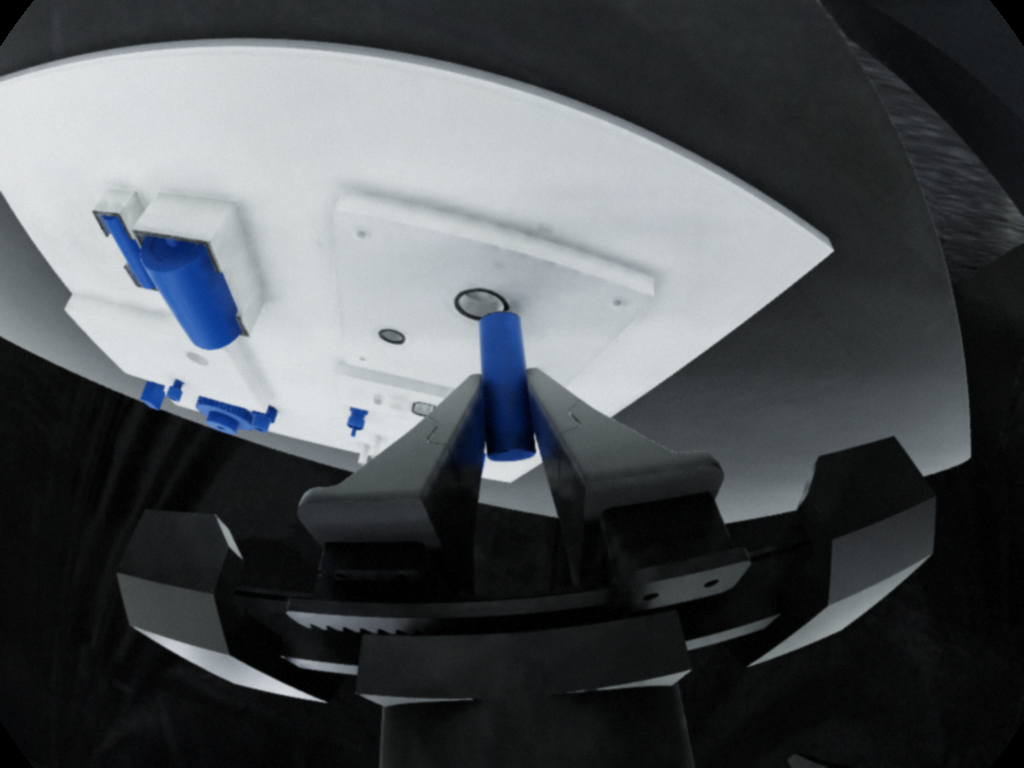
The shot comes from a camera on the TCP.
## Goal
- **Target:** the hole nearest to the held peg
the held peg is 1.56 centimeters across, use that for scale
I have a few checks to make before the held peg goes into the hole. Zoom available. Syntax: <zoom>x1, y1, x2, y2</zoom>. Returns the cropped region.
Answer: <zoom>400, 280, 610, 490</zoom>
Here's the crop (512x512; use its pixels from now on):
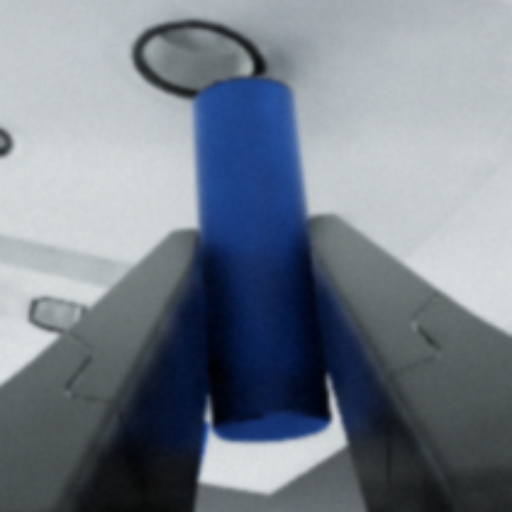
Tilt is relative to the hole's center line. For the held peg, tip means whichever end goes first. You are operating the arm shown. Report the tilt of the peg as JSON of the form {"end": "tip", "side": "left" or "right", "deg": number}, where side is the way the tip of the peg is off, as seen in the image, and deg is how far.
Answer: {"end": "tip", "side": "left", "deg": 11}
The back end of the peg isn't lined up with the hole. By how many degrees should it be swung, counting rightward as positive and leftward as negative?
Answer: -11°
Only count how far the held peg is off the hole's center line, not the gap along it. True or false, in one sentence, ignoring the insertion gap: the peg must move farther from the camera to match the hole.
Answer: True, it must move farther from the camera.
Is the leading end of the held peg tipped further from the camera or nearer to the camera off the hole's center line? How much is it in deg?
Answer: 2° nearer
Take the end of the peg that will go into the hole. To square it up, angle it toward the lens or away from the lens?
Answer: Away from the lens
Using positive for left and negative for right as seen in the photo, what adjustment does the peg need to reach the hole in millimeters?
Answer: +8 mm
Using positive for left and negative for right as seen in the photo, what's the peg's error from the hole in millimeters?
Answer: -8 mm
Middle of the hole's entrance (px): (197, 62)
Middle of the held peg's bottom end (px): (243, 102)
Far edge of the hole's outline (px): (194, 94)
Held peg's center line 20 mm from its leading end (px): (254, 225)
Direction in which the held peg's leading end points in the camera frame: [-0.09, -0.92, 0.38]
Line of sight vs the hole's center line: 54°
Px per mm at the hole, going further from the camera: 3.9
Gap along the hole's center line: 7 mm
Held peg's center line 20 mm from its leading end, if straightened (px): (226, 221)
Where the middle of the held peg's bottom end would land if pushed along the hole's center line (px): (248, 64)
